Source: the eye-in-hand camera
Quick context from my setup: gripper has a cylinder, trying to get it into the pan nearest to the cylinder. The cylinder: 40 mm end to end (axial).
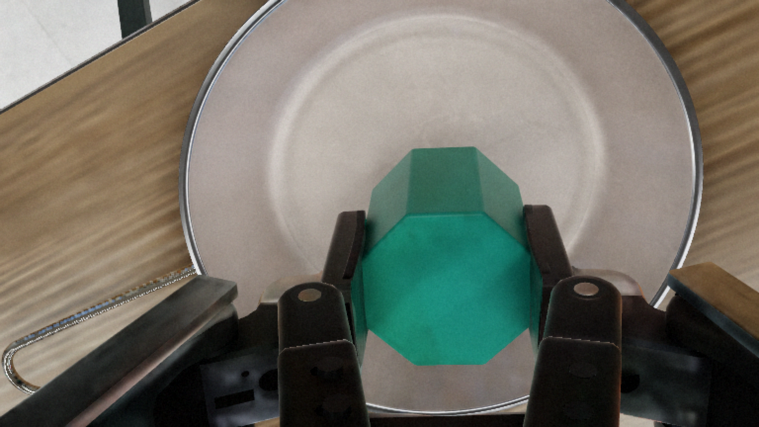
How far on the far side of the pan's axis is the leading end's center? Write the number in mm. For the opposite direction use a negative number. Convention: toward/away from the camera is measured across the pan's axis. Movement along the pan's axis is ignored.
0
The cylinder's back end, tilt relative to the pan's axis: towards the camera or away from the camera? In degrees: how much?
Towards, 1°
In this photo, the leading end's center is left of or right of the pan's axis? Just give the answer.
Right
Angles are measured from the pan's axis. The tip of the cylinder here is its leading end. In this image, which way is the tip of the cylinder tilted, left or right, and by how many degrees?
Right, 3 degrees
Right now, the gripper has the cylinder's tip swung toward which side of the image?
Right
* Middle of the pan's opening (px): (439, 209)
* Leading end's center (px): (445, 214)
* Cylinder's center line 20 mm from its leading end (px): (446, 250)
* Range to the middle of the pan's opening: 20.7 cm
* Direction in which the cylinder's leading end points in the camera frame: [0.07, -0.42, 0.91]
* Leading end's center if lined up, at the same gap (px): (440, 216)
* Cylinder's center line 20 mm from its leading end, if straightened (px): (451, 250)
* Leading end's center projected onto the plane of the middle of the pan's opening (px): (444, 208)
